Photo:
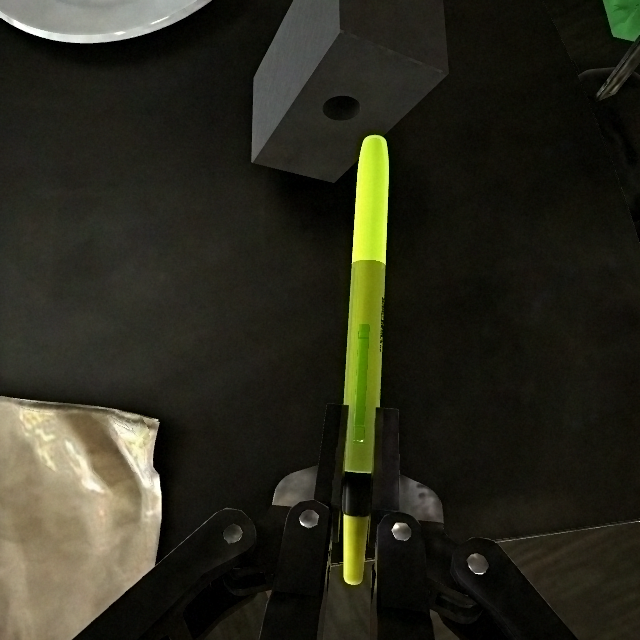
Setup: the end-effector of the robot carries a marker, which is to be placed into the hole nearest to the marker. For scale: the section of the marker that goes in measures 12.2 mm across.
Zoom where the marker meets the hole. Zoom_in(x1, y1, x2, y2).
zoom_in(270, 60, 450, 240)
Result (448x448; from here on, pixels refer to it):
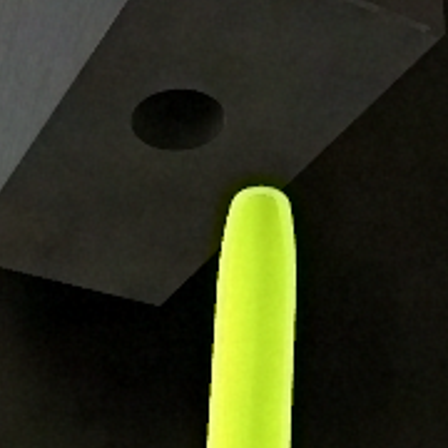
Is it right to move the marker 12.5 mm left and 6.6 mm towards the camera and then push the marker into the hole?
No. Tilt the marker's rear end 4.5° right, pivoting on its leading end. Then make that move, and slide it straight in.
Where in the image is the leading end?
x=260, y=199
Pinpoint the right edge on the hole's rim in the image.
x=225, y=117
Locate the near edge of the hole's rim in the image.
x=175, y=89
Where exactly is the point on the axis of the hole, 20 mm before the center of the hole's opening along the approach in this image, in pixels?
x=180, y=237
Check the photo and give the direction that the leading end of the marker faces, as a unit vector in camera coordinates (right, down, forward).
[0.07, -0.98, 0.20]
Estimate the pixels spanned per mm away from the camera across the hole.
4.2
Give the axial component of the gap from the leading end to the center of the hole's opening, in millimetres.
10.1 mm
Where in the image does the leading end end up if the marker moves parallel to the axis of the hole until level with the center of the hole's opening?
x=258, y=142
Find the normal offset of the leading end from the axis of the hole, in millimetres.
14.1 mm
